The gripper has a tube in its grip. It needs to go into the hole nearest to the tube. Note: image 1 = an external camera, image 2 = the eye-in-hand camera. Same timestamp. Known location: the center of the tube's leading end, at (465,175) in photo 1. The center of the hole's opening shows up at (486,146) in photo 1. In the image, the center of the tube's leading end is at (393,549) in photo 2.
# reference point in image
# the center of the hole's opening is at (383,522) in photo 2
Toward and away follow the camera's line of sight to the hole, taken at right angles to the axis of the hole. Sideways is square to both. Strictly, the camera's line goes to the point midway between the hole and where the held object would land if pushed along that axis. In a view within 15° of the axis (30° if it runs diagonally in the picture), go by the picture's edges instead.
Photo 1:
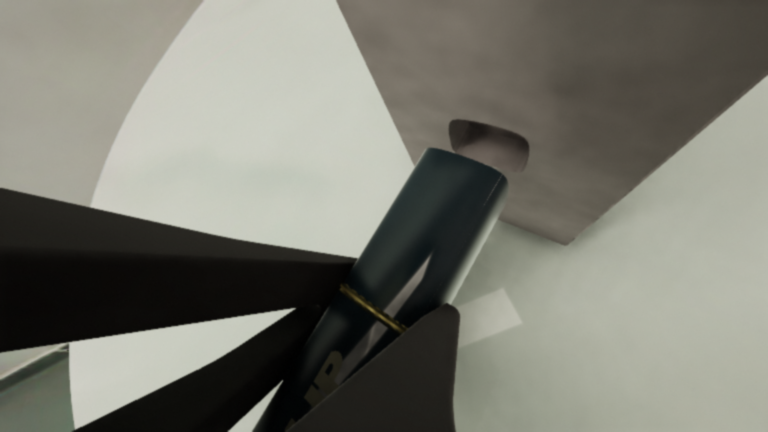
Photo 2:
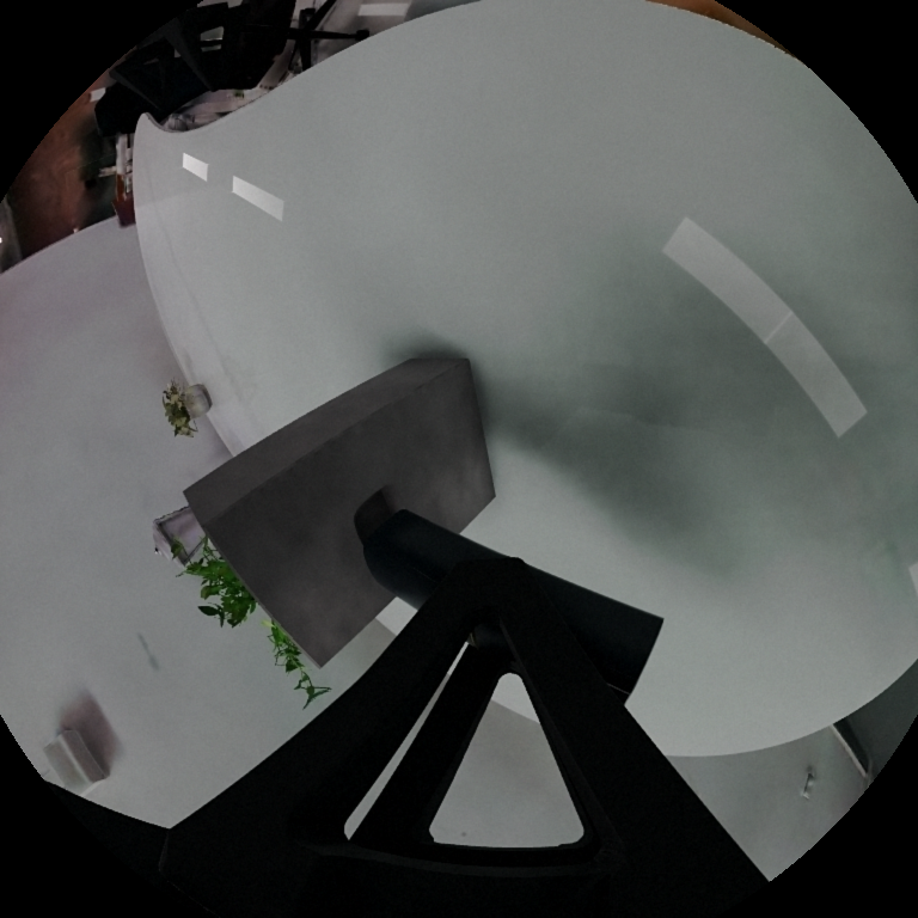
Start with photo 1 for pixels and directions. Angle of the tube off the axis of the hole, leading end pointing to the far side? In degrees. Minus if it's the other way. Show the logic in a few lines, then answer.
If it were straight, the tube would be seen about 67° from end-on
It's seen about 66° from end-on
Its rear end leans 67 - 66 = 1° to the near side, so its leading end points to the far side
Answer: 1
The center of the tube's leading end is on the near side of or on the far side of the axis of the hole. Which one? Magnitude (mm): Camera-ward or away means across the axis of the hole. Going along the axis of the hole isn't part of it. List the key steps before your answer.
Photo 1: leading end at (465,175), hole at (486,146)
Photo 2: leading end at (393,549), hole at (383,522)
Let g be the gap along the axis, d the offset away from photo 1's camera, and s the offset to the right in photo 1
s ≈ -1.3 mm
In photo 1 it looks 7.9 mm out along the axis: 0.87 g + 0.49 d = 7.9
In photo 2 it looks 5.9 mm across the axis (down is positive): -0.68 d - 0.73 s = 5.9
Solving: g = 13.2 mm, d = -7.3 mm
Answer: 7.3 mm to the near side
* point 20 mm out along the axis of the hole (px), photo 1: (453,209)
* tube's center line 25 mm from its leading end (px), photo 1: (413,264)
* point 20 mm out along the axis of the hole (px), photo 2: (427,543)
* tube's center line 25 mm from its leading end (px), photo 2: (459,588)
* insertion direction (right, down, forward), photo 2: [-0.77, -0.18, 0.61]
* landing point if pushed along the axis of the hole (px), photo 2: (365,535)
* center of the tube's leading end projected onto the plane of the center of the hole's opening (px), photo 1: (488,130)
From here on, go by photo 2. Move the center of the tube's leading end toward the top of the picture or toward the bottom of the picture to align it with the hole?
up
